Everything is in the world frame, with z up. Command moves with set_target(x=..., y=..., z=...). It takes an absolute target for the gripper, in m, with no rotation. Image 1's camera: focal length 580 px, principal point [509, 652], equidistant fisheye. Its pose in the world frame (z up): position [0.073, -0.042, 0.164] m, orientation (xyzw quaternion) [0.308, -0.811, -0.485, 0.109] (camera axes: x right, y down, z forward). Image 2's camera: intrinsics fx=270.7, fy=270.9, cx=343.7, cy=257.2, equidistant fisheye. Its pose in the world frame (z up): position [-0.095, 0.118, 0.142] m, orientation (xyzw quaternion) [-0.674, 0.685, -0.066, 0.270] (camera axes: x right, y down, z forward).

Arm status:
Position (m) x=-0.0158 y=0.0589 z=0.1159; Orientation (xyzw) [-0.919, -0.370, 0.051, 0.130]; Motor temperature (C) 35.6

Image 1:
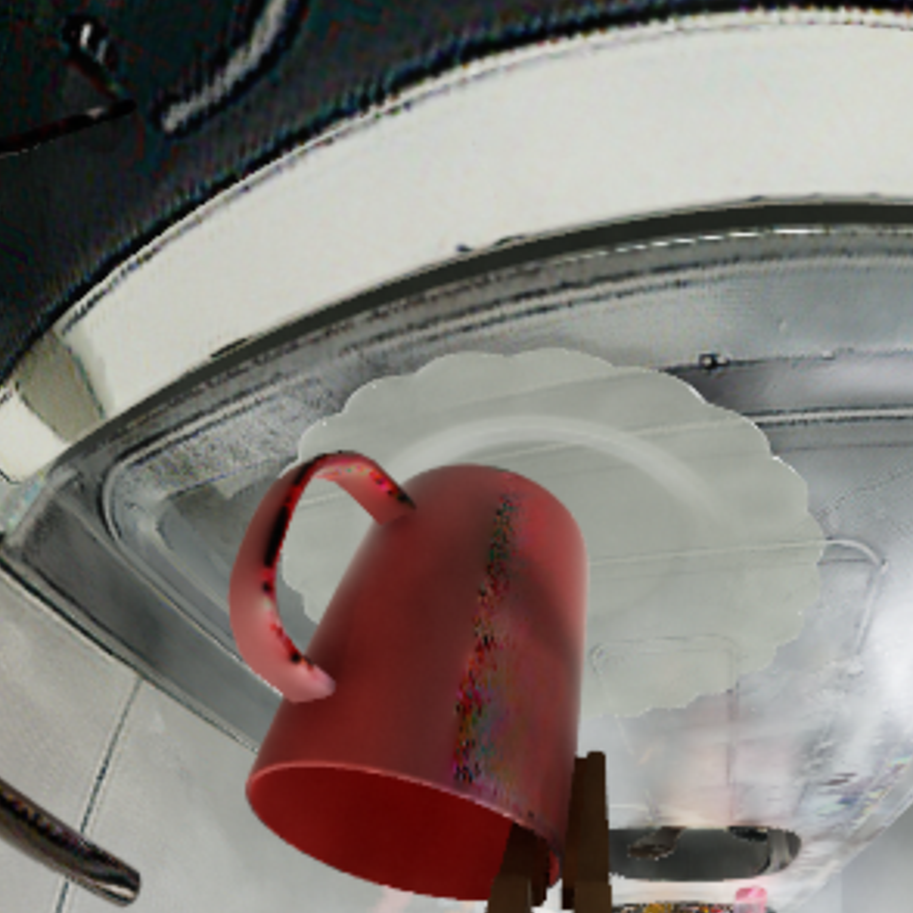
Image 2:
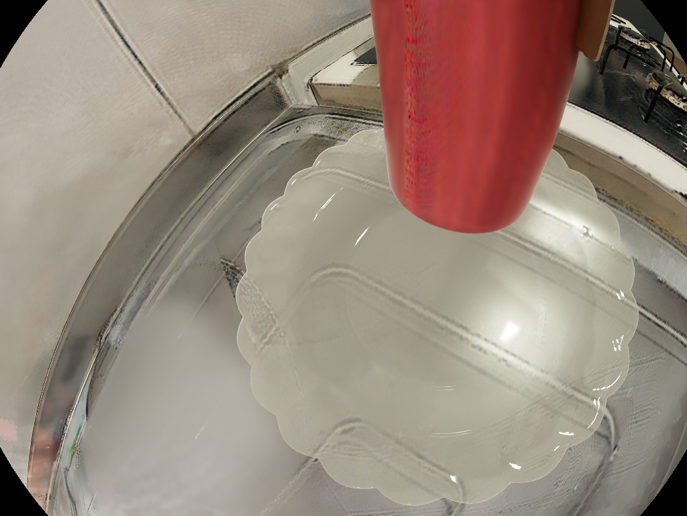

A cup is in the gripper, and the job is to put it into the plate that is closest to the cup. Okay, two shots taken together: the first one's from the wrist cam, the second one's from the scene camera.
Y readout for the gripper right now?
0.0589
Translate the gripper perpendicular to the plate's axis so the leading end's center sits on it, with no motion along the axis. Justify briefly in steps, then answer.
Now at x=-0.0158 y=0.0589 z=0.1159
Move by x=-0.0384 y=0.0139 z=0.0000
x: -0.0158 - 0.0384 = -0.0542
y: 0.0589 + 0.0139 = 0.0728
z: 0.1159 + 0.0000 = 0.1159
Answer: set_target(x=-0.0542, y=0.0728, z=0.1159)
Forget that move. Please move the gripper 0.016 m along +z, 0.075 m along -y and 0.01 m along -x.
set_target(x=-0.0258, y=-0.0161, z=0.1319)
